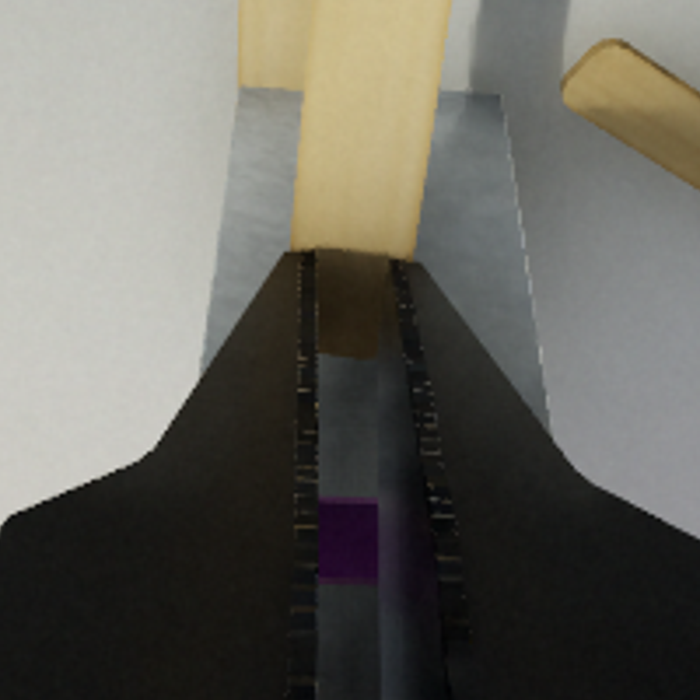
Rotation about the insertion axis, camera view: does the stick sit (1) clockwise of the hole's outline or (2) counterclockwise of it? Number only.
1

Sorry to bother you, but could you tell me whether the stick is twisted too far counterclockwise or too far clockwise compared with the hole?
Clockwise

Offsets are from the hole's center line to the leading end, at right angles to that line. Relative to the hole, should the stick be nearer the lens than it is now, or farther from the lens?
Nearer

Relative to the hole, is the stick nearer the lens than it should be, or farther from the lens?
Farther

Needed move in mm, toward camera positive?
9.7 mm

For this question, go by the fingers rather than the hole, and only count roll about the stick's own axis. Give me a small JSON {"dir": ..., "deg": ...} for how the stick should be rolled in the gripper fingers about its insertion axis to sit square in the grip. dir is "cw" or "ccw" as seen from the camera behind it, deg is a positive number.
{"dir": "ccw", "deg": 7}

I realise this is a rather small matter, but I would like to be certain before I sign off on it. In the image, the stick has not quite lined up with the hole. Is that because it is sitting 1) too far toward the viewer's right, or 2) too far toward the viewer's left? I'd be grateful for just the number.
2

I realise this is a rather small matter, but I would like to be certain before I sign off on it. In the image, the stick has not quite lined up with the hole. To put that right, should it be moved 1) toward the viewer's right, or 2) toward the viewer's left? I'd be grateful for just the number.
1

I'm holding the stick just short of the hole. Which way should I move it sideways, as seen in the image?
Right.

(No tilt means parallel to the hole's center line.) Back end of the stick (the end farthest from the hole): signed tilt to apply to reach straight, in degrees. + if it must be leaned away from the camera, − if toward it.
-14°

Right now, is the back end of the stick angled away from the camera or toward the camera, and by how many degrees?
Away from the camera, 14 degrees

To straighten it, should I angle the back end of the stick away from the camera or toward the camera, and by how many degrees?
Toward the camera, 14 degrees
